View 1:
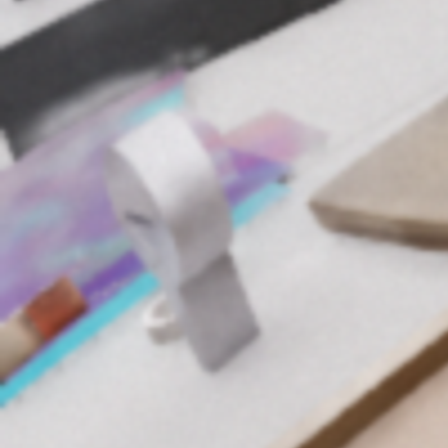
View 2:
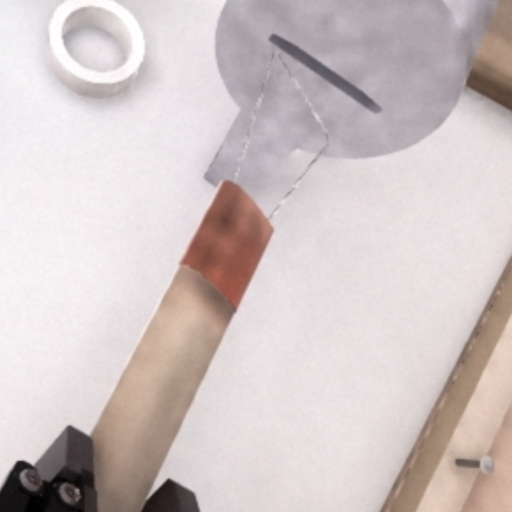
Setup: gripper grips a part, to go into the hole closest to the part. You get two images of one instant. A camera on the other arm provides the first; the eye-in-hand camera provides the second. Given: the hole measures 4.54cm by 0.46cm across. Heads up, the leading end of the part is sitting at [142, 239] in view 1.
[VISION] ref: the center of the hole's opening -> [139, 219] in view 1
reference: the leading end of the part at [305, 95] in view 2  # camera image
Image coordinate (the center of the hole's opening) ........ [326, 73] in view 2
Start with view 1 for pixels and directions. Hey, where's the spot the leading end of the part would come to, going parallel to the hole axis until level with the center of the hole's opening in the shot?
[146, 236]
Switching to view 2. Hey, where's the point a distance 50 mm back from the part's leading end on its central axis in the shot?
[247, 210]
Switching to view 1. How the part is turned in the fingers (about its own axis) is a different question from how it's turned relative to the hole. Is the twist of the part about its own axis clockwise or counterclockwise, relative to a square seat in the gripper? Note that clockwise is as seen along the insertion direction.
clockwise
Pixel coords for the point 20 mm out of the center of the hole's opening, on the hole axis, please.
[112, 240]
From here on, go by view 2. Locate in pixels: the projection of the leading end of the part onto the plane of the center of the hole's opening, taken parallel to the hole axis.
[308, 89]
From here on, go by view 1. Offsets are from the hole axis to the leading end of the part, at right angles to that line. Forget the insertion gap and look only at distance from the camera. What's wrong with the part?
Too far from the camera.
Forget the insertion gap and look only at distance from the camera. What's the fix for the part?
Move it toward the camera.
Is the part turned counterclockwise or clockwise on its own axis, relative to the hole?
clockwise
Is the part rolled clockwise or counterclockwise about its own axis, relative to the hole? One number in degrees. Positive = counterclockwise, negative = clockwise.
-29
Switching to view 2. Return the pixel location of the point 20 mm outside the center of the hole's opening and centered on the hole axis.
[304, 119]
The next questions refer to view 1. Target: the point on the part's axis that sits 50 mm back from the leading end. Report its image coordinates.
[75, 292]
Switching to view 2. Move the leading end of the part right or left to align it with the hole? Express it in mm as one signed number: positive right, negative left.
+3.2
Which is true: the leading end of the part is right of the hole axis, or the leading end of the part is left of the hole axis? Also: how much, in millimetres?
left, 3.2 mm
